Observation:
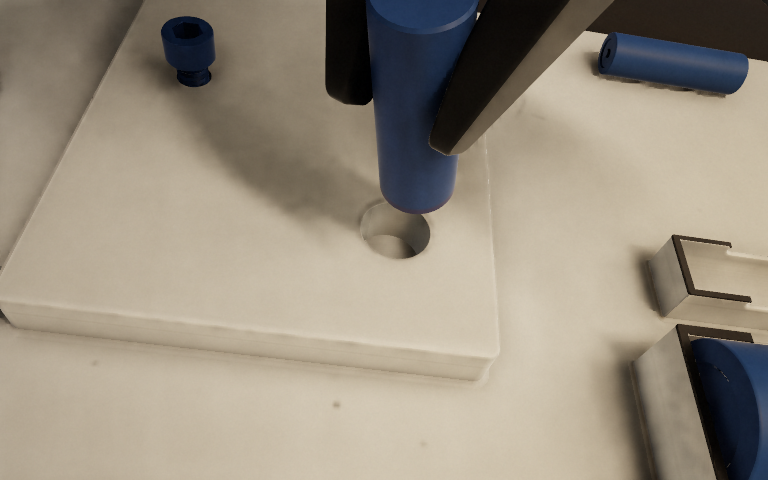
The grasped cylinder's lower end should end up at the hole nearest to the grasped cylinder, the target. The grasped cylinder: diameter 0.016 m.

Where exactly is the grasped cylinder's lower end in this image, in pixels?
[417, 182]
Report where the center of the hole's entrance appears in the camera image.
[395, 229]
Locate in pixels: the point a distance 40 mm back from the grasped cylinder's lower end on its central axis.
[420, 39]
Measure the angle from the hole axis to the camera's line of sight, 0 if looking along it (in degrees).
38°
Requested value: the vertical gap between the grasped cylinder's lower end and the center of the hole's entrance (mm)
19 mm
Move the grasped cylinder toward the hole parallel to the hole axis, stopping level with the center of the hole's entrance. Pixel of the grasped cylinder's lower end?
[401, 236]
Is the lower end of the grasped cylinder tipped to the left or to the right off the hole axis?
right
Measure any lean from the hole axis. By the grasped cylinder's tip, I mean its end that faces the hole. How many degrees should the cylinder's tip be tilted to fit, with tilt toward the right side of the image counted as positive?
-8°
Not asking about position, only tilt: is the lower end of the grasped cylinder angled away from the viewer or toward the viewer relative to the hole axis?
away
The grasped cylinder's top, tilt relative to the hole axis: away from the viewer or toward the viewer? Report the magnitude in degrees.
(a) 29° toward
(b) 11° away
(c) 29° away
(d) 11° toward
d
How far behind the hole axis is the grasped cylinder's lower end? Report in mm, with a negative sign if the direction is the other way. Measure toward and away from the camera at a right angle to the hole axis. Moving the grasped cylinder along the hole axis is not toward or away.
-1
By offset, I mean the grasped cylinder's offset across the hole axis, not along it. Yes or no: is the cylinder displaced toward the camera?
Yes
